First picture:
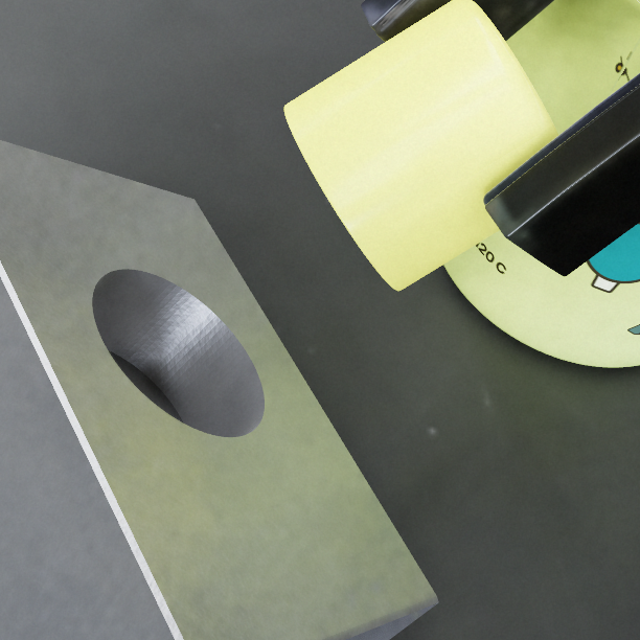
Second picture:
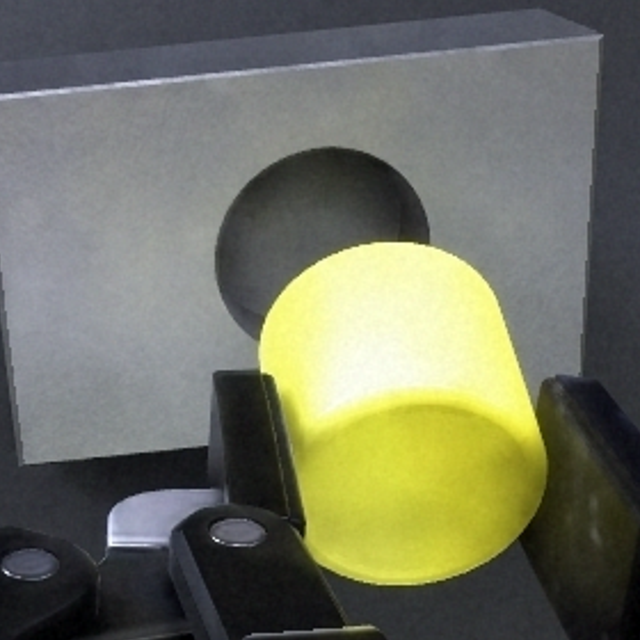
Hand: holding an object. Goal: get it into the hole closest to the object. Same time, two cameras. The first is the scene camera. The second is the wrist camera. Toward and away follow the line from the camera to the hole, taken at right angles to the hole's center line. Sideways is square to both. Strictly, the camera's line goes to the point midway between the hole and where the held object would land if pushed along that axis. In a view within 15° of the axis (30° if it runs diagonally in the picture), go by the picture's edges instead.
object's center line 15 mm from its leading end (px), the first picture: [433, 143]
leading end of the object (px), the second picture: [379, 346]
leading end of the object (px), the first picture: [343, 199]
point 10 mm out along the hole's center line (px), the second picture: [336, 276]
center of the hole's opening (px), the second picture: [322, 255]
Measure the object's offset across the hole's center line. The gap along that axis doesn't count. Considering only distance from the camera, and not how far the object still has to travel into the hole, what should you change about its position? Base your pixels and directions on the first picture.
Move it closer to the camera
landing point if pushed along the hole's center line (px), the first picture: [189, 348]
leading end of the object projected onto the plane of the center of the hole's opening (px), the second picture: [326, 266]
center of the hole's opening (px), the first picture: [183, 350]
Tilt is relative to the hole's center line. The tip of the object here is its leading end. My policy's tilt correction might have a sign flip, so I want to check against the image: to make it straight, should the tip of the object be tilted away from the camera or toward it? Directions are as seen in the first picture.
The tip should be tilted away from the camera.
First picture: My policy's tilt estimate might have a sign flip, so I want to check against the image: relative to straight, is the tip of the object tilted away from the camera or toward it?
The tip is tilted toward the camera.
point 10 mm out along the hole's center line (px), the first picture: [226, 308]
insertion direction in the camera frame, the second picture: [-0.06, -0.43, 0.90]
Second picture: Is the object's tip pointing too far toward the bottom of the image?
No
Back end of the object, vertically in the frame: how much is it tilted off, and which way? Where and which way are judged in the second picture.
15°, down
